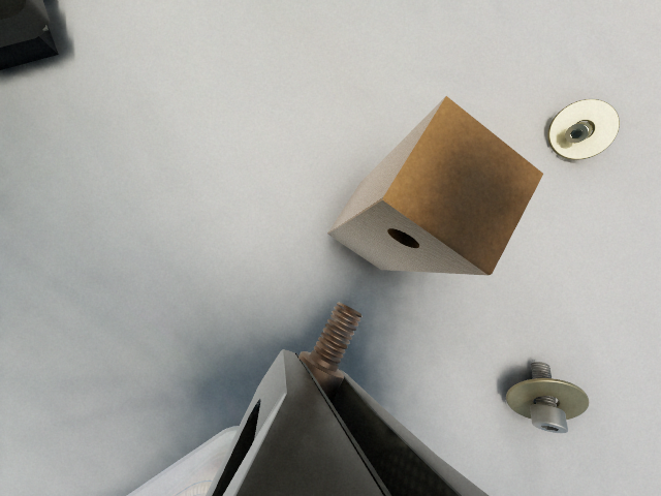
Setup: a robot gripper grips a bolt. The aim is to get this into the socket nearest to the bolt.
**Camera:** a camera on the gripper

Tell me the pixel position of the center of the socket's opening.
(403, 238)
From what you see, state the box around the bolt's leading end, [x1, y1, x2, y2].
[337, 300, 363, 314]
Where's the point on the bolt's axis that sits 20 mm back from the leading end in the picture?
(315, 378)
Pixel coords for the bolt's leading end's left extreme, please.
(337, 300)
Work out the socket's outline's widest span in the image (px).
36 px
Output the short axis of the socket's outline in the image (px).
11 px
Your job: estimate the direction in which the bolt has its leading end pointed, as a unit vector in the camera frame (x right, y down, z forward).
[0.46, -0.87, 0.17]
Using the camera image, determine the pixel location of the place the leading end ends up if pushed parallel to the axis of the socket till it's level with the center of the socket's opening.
(396, 230)
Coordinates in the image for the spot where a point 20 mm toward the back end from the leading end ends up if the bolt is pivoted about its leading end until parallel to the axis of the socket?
(310, 374)
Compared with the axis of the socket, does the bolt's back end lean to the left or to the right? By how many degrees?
right, 5°
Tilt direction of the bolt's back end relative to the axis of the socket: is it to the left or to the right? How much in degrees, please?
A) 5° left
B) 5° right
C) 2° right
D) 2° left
B
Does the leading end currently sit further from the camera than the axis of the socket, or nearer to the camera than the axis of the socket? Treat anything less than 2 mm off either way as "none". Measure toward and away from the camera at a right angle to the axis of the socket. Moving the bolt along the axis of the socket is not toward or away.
nearer
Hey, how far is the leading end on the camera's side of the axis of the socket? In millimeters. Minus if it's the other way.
3.4
